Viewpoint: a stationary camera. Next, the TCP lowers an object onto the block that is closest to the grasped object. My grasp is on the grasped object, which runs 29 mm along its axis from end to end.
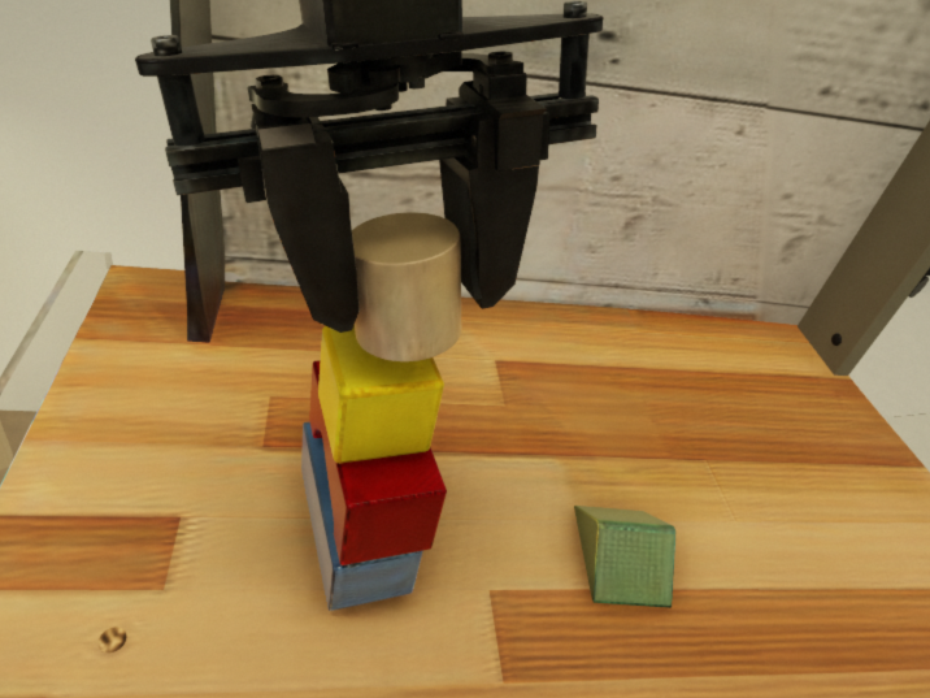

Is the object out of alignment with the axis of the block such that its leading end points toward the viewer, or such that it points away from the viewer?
Toward
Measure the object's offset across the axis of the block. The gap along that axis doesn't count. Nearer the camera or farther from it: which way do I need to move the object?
Nearer the camera.
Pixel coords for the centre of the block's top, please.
(381,351)
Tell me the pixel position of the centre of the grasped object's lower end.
(408,331)
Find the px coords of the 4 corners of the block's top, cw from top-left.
(321,323), (415,315), (445,382), (341,394)
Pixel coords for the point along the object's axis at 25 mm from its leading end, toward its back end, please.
(403,249)
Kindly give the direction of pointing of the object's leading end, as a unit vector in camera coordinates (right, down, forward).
[0.03, 0.83, 0.55]
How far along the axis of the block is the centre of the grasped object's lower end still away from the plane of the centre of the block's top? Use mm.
7 mm
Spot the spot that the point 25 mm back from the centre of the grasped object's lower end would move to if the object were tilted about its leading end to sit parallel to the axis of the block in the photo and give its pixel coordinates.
(420,256)
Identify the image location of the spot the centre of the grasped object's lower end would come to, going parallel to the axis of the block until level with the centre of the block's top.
(405,351)
